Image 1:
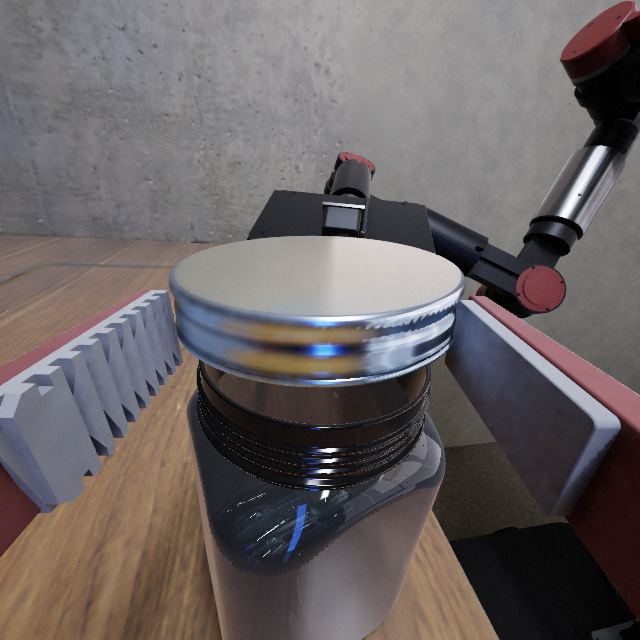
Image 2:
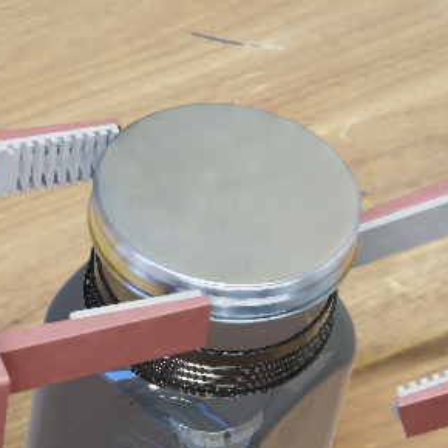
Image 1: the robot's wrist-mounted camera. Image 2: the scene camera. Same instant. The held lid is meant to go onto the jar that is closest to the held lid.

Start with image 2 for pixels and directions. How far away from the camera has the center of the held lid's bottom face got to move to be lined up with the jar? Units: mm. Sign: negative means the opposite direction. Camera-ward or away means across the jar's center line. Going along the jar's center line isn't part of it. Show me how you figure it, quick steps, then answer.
Image 2: leading end at [220, 228], jar at [217, 259]
Image 1: leading end at [317, 308], jar at [316, 344]
Let g be the gap along the axis, d the offset away from image 2's camera, and s the offset to the right in image 2
s ≈ -1.0 mm
In image 2 it looks 9.6 mm out along the axis: 0.68 g + 0.74 d = 9.6
In image 1 it looks -0.7 mm across the axis (right is positive): -0.88 d + 0.47 s = -0.7
Solving: g = 13.8 mm, d = 0.3 mm
So: -0.3
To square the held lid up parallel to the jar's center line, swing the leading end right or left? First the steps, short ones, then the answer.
Leading end at [220, 228]
10 mm back along its center line: [224, 205]
If it were straight, that would be at [225, 206]
The difference has a component of 1.1 px left
At about 3.28 px/mm, that's 1.1 / 3.28 = 0.3 mm
Its rear end leans asin(0.3 / 10) = 2° that way, so its leading end points right
So: Left
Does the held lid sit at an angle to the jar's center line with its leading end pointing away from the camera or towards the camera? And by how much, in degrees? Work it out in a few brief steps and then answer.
Leading end at [220, 228]
10 mm back along its center line: [224, 205]
If it were straight, that would be at [225, 206]
The difference has a component of 1.4 px away from the camera
At about 2.37 px/mm, that's 1.4 / 2.37 = 0.6 mm
Its rear end leans asin(0.6 / 10) = 3° that way, so its leading end points towards the camera
So: 3° towards
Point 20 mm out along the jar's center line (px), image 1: [321, 289]
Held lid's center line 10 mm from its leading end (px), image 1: [318, 278]
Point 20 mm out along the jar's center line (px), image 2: [226, 216]
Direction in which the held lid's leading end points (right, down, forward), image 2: [-0.14, 0.70, 0.70]
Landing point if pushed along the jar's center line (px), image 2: [214, 258]
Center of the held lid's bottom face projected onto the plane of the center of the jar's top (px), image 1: [314, 345]
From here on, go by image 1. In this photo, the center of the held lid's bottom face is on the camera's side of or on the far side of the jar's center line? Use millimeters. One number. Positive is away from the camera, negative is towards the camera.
-0.8
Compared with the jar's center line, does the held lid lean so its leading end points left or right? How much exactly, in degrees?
4° right
